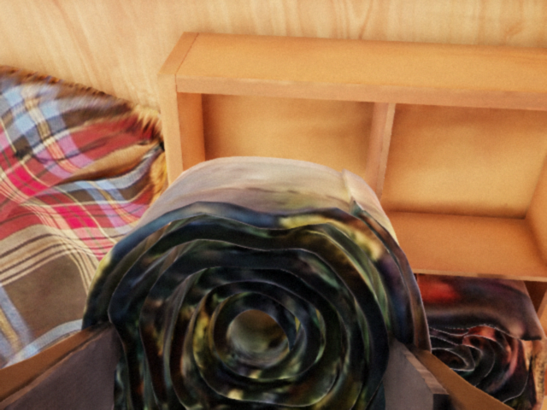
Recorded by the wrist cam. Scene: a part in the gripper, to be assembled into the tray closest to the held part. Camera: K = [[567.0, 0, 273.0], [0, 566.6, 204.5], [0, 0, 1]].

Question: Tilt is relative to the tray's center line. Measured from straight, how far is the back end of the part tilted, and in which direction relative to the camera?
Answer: 19°, toward the camera
